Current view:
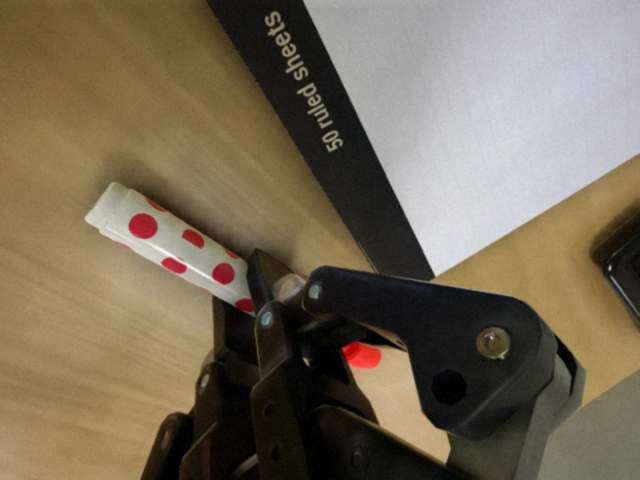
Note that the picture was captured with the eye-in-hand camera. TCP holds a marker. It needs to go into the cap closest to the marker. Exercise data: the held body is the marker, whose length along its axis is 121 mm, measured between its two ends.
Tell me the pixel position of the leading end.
x=345, y=346

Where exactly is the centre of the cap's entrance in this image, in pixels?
x=349, y=343

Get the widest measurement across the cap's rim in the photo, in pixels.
28 px

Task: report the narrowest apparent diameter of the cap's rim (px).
19 px

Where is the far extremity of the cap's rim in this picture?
x=341, y=338

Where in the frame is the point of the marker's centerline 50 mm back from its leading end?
x=269, y=301

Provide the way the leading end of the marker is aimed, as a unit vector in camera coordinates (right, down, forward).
[0.67, 0.53, 0.51]

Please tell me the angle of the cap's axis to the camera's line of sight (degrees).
46°

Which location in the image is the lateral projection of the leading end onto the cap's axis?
x=346, y=342

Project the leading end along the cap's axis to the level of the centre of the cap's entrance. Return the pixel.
x=347, y=347

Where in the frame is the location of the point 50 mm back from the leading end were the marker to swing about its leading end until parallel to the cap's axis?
x=268, y=301

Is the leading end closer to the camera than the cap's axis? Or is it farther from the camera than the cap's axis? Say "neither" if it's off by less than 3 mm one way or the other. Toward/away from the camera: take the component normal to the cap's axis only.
neither

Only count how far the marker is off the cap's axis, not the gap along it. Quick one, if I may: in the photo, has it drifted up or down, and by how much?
Down, 2.1 mm
